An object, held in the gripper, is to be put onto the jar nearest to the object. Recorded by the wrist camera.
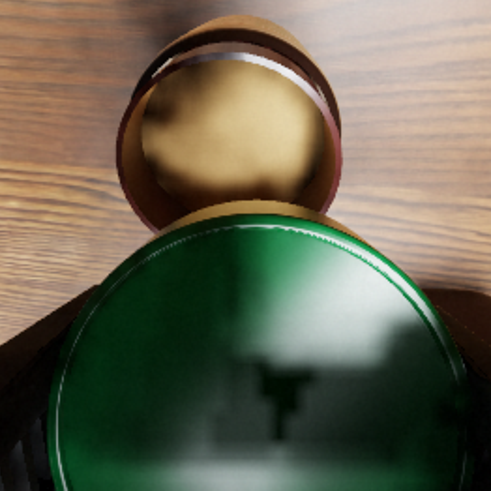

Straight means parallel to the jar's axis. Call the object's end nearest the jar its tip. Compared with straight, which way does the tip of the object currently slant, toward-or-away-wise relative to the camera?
Away from the camera
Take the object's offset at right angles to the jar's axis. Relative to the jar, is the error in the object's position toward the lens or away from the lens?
Away from the lens
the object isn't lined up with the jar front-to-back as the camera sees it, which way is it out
back, away from the camera
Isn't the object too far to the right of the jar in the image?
Yes
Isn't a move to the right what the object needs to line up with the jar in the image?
No
